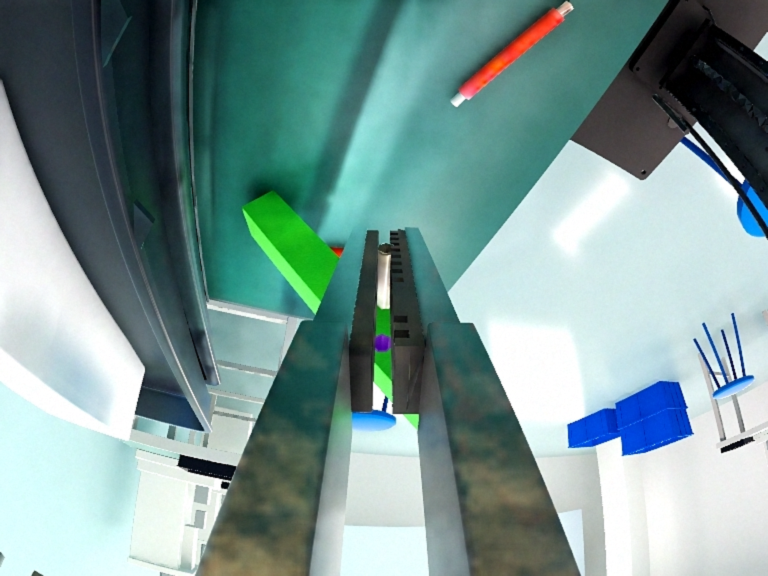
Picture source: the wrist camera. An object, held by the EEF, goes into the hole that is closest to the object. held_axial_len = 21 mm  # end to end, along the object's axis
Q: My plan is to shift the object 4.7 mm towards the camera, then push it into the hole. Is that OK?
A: No. Swing the object's tail end 2.8° towards the camera, pivoting on its leading end. Then make that move, and guide it straight in.

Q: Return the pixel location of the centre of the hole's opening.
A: (381, 343)

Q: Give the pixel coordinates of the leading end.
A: (384, 303)

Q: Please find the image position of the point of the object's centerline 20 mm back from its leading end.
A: (386, 251)

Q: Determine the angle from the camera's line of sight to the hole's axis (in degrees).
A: 26.5°

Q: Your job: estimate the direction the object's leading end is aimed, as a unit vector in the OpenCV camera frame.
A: [-0.01, 0.61, 0.79]

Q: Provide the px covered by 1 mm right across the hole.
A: 3.4

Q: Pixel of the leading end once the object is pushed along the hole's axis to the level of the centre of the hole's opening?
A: (383, 329)

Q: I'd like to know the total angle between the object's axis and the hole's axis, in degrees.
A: 2.8°
